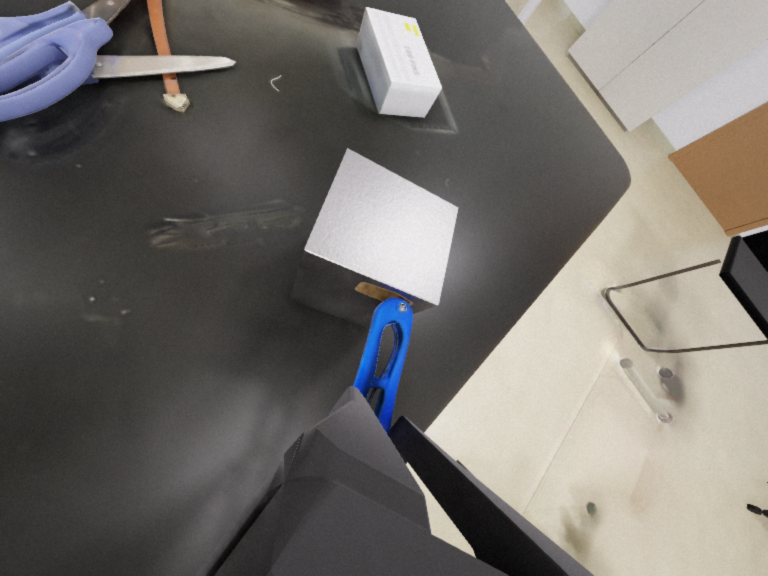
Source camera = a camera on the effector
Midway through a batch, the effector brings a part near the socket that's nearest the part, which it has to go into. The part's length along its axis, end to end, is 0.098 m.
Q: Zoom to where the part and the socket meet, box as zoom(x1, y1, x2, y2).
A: zoom(310, 230, 480, 400)
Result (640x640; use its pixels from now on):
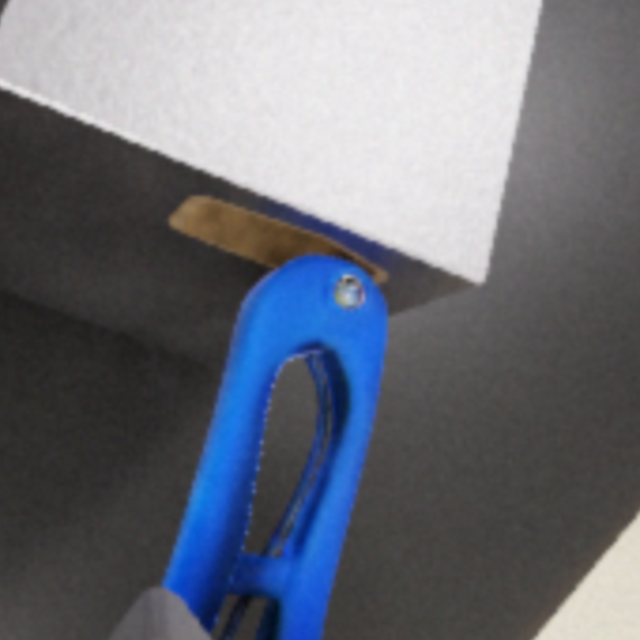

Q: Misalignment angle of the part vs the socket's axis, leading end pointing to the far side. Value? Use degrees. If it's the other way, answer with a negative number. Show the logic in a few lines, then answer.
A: If it were straight, the part would be seen about 70° from end-on
It's seen about 72° from end-on
Its back end leans 72 - 70 = 2° to the far side, so its leading end points to the near side
Final answer: -2

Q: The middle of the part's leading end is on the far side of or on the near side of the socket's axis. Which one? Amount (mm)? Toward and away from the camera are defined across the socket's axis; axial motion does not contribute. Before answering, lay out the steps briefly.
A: Leading end at (332, 263), socket at (281, 246)
Gap along the axis ≈ 1.3 mm
Pushed straight in, it lands at (335, 253)
Its miss has a component of 7.7 px to the near side
Scale that way ≈ 2.73 px/mm
Offset = 7.7 / 2.73 = 2.8 mm
Final answer: near side, 2.8 mm
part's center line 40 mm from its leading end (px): (245, 597)
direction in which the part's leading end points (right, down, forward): [0.26, -0.91, 0.34]
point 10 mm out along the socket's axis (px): (260, 320)
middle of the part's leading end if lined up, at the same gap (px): (278, 256)
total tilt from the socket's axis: 2°
